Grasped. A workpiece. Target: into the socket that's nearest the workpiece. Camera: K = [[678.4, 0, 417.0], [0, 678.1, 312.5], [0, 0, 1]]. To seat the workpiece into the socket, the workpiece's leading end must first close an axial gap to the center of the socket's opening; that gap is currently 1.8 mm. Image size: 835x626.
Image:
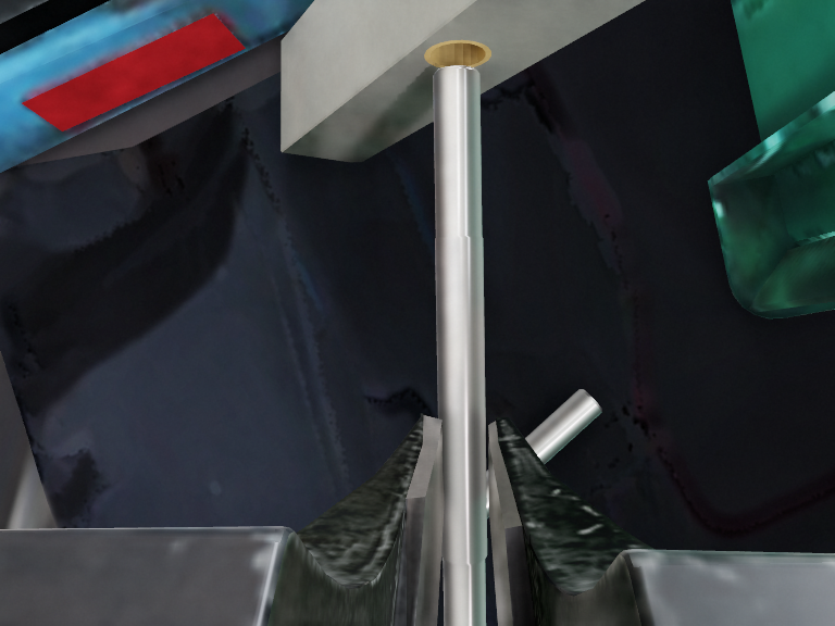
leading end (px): (456, 71)
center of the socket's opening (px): (457, 55)
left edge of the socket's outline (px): (429, 56)
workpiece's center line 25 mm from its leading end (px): (458, 190)
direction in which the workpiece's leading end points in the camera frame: [-0.02, -1.00, -0.06]
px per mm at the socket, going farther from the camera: 2.1
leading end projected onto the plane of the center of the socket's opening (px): (456, 62)
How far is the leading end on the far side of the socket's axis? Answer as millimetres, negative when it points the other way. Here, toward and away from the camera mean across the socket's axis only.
3.4
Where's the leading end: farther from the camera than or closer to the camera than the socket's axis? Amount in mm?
3.4 mm farther
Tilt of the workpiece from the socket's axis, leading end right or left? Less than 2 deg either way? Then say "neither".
neither
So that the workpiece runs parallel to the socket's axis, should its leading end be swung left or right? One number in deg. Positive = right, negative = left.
0
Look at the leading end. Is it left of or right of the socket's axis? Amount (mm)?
0.3 mm left
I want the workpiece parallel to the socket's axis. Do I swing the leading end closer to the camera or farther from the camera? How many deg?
7 deg farther
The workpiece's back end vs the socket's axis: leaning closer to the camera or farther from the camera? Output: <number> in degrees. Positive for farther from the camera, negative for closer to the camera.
7
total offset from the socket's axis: 3.4 mm
